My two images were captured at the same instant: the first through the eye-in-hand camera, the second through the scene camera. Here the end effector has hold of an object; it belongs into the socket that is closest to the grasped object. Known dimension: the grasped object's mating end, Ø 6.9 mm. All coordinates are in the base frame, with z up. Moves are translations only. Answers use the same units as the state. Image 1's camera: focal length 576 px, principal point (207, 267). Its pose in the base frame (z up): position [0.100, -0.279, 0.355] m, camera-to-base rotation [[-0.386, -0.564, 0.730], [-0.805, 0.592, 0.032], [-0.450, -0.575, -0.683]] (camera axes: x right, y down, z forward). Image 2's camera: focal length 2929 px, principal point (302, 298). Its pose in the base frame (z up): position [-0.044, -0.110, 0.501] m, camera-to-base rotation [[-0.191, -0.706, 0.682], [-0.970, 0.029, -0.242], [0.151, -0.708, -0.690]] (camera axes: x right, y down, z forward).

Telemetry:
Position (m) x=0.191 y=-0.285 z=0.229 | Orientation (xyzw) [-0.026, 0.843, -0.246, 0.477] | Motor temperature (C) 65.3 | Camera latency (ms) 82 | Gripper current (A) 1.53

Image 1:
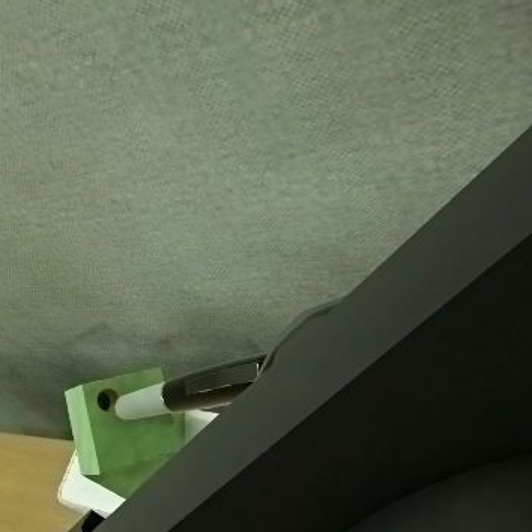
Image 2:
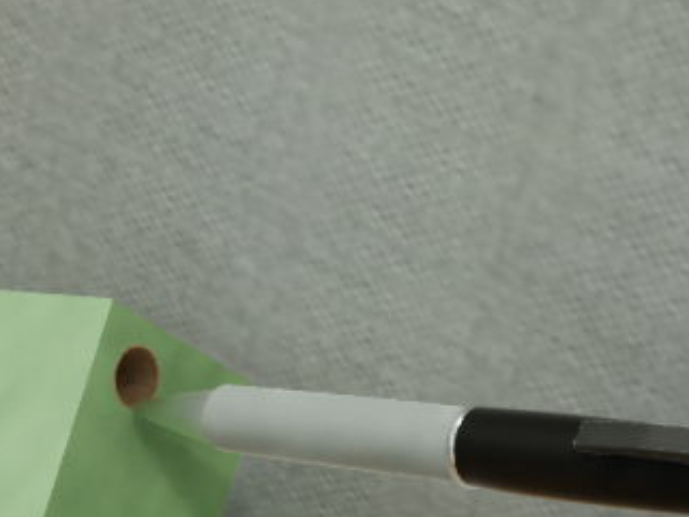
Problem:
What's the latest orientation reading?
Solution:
[-0.026, 0.843, -0.246, 0.477]
